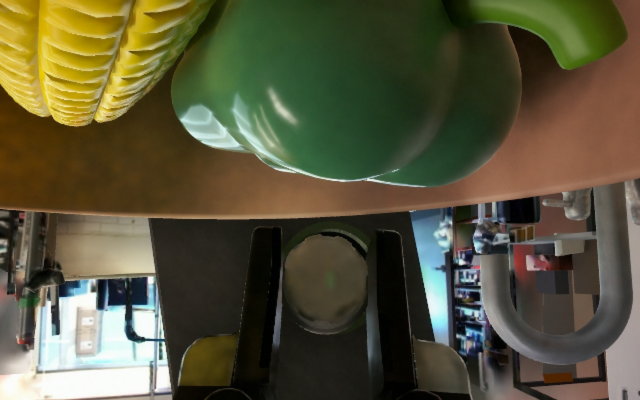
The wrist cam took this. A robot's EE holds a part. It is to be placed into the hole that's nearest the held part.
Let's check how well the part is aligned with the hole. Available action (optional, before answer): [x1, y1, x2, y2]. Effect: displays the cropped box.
[220, 190, 410, 380]
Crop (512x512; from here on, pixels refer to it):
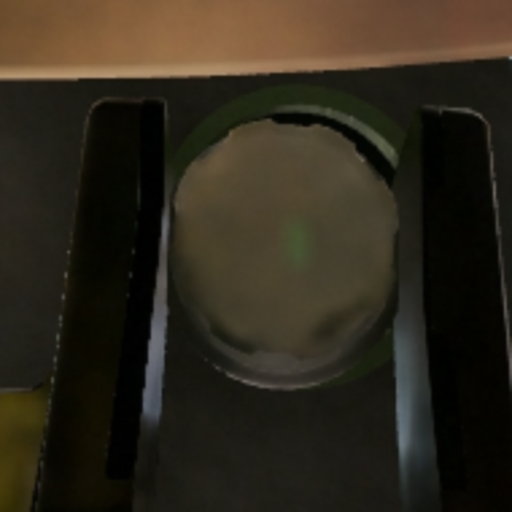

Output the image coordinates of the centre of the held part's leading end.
[282, 258]

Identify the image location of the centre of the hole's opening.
[300, 234]

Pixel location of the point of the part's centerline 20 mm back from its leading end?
[282, 245]

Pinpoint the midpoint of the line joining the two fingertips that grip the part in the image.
[282, 143]

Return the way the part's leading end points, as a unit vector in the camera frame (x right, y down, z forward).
[0.01, 0.22, 0.97]

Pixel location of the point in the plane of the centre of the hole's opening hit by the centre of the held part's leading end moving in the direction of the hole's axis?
[281, 253]

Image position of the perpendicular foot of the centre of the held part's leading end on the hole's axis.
[302, 238]

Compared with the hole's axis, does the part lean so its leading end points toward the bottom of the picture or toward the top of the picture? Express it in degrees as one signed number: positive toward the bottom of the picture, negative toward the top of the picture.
+6.1

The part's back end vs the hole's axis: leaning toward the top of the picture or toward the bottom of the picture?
up

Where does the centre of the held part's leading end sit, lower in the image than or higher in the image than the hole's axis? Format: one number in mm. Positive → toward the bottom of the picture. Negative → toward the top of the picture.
+2

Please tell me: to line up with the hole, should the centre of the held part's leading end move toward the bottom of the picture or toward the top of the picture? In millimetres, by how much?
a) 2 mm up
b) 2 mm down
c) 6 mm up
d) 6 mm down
a

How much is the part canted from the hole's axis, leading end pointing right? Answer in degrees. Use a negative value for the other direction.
+0.6
